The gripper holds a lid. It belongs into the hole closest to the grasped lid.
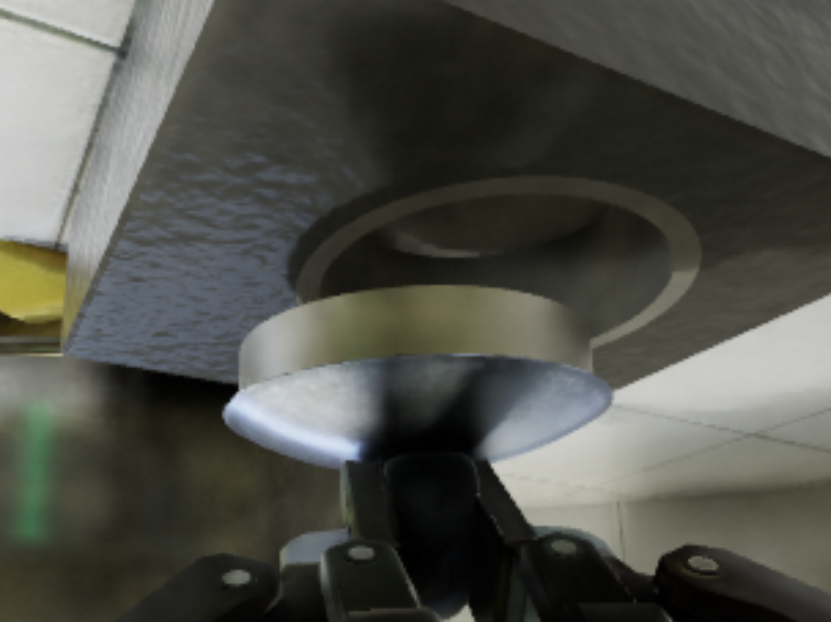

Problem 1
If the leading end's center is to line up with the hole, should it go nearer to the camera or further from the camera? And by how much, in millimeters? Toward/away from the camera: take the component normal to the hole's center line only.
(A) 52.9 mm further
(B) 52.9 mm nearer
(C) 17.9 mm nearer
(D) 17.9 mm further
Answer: D
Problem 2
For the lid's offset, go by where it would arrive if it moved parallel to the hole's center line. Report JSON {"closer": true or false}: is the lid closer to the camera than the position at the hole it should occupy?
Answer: {"closer": true}
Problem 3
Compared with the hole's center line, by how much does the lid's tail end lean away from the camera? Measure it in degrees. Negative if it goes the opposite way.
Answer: 5
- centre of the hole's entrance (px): (489,294)
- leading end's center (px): (410,354)
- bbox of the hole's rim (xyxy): [319, 193, 674, 362]
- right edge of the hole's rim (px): (670,280)
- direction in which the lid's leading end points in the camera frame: [-0.01, -0.99, 0.16]
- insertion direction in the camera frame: [0.01, -0.97, 0.24]
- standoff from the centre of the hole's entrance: 20.9 mm
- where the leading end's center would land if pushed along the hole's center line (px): (408,260)
